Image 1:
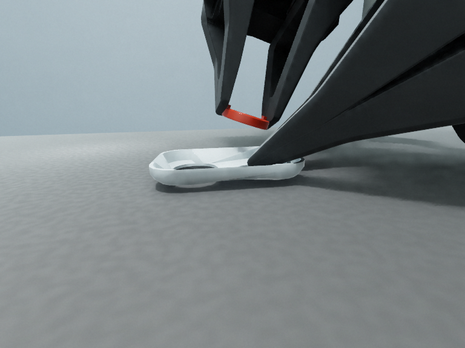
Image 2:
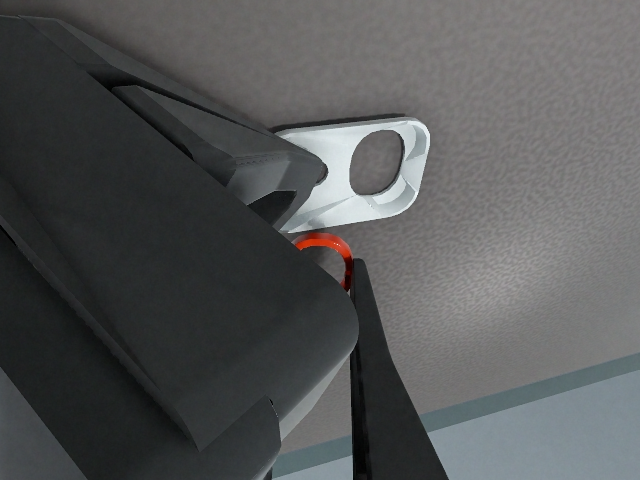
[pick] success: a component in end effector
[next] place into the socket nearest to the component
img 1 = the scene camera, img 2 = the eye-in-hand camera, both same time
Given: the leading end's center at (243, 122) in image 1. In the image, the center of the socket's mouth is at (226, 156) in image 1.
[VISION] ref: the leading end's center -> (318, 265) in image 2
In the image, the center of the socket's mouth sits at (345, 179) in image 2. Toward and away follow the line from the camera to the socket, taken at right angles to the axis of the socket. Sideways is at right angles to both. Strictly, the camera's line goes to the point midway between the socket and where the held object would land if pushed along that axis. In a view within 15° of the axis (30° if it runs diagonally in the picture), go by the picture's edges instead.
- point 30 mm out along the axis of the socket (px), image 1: (223, 71)
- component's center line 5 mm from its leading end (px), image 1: (246, 111)
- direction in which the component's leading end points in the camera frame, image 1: [-0.30, 0.92, 0.27]
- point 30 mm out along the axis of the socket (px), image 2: (382, 244)
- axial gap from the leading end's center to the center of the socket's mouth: 11.3 mm
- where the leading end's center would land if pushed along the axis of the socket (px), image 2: (309, 242)
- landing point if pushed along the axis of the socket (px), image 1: (243, 145)
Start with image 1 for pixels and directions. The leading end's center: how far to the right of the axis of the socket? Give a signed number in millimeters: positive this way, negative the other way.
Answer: 7.5
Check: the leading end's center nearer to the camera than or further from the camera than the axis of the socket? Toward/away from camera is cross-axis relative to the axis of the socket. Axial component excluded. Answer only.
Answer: further
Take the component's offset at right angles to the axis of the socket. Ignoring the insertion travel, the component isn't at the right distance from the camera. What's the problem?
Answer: It's too far from the camera.
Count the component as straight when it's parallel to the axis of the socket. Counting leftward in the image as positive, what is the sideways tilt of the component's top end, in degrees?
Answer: -19°
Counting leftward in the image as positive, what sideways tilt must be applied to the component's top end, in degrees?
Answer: 19°
